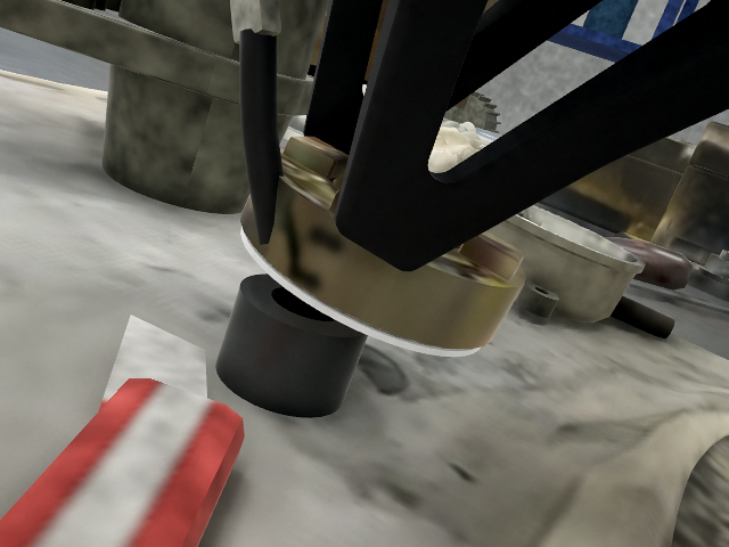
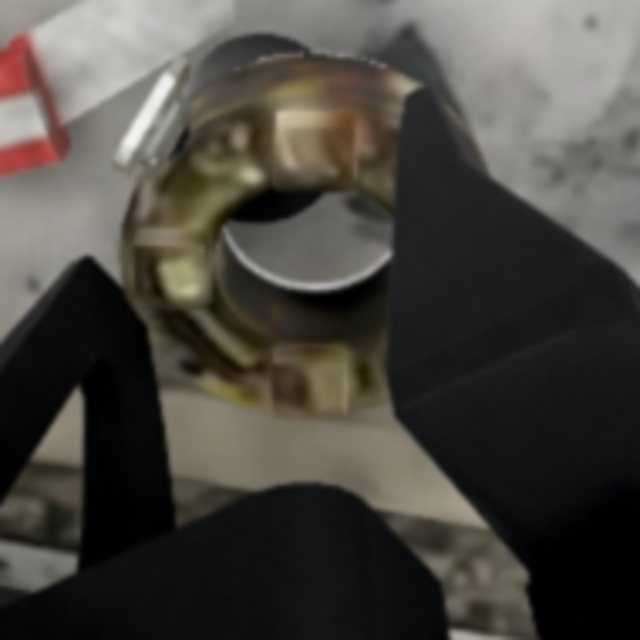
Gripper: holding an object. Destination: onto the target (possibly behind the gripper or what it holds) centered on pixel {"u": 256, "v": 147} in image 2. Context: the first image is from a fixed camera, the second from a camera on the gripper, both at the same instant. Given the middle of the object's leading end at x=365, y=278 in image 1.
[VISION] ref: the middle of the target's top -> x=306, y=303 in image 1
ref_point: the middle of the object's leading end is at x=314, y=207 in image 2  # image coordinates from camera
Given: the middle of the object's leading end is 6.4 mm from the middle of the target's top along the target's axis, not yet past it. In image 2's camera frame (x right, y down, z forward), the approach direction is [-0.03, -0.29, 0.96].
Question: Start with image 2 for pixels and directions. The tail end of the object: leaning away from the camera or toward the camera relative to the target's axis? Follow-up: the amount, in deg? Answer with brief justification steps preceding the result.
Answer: If it were straight, the object would be seen about 26° from end-on
It's seen about 33° from end-on
Its tail end leans 33 - 26 = 7° away from the camera, so its leading end points toward the camera
Final answer: Away, 7 degrees

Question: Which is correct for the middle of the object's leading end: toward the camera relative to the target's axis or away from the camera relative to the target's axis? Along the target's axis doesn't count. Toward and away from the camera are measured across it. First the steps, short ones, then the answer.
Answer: Image 2: leading end at x=314, y=207, target at x=256, y=147
Image 1: leading end at x=365, y=278, target at x=306, y=303
Let g be the gap along the axis, d the offset away from image 2's camera, and s the offset to the right in image 2
s ≈ 9.7 mm
In image 2 it looks 7.6 mm out along the axis: 0.4 g + 0.91 d - 0.05 s = 7.6
In image 1 it looks 8.3 mm out along the axis: 0.94 g - 0.13 d + 0.32 s = 8.3
Solving: g = 6.4 mm, d = 6.1 mm
Final answer: Away

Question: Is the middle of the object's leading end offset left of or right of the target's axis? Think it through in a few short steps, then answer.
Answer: Leading end at x=314, y=207, target at x=256, y=147
Gap along the axis ≈ 6.4 mm
Pushed straight on, it lands at x=315, y=189
Its miss has a component of 62.8 px right
Scale that way ≈ 6.44 px/mm
Offset = 62.8 / 6.44 = 9.8 mm
Final answer: Right

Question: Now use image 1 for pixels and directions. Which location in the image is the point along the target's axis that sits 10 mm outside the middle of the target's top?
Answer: x=323, y=255

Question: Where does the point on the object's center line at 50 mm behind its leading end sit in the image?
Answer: x=487, y=36

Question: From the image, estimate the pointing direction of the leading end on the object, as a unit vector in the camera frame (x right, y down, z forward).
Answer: [-0.43, 0.85, 0.31]

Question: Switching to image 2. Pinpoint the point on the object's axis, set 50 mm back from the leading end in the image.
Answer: x=304, y=443

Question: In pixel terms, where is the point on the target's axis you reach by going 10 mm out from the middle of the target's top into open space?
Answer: x=251, y=175

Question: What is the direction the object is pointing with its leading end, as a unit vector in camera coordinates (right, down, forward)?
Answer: [-0.02, -0.39, 0.92]

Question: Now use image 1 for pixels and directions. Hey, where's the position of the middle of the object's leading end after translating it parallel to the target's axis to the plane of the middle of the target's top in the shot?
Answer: x=354, y=307

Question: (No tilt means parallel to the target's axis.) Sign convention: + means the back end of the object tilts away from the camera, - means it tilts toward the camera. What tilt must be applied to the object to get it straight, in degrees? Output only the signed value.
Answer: +2

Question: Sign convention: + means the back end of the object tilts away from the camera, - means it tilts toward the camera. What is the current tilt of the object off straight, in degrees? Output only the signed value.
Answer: -2
